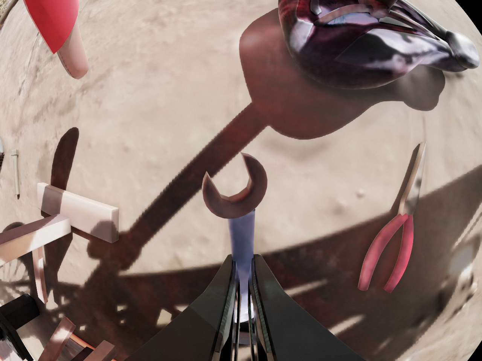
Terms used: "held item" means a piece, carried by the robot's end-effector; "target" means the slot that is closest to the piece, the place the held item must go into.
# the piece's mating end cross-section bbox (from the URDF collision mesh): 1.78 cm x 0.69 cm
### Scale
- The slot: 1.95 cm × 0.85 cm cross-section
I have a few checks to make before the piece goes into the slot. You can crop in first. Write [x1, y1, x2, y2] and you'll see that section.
[200, 260, 300, 360]
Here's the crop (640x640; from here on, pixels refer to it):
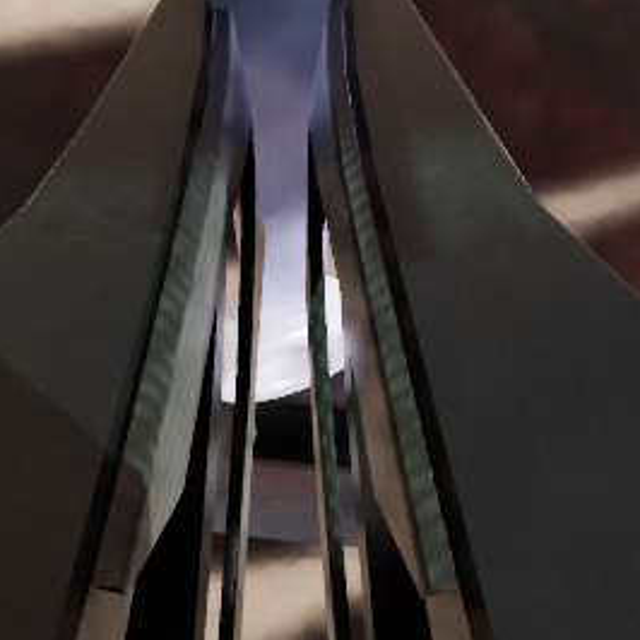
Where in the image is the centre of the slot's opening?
(321,435)
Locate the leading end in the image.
(285,368)
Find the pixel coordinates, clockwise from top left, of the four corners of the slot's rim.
(251,398), (399,412), (393,471), (241,456)
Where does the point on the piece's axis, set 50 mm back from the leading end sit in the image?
(275,168)
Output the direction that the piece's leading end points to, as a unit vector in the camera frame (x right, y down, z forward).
[0.03, 0.83, 0.55]
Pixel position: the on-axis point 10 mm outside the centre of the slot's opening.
(322,412)
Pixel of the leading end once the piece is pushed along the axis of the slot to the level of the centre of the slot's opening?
(286,440)
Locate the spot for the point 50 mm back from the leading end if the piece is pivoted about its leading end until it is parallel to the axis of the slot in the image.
(281,161)
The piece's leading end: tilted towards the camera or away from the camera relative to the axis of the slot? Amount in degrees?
away, 1°
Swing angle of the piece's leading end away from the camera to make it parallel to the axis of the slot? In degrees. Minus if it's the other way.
-1
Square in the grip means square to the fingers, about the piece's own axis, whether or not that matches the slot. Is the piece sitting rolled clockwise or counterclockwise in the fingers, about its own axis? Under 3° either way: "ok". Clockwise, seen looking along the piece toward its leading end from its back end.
counterclockwise
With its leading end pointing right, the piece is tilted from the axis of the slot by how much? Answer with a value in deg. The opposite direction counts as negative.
1
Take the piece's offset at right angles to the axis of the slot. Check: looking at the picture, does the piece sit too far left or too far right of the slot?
Too far left
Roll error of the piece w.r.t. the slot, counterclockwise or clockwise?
counterclockwise
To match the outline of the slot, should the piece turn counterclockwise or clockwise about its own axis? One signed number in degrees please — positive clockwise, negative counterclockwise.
29
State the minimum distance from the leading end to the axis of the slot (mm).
4.5 mm
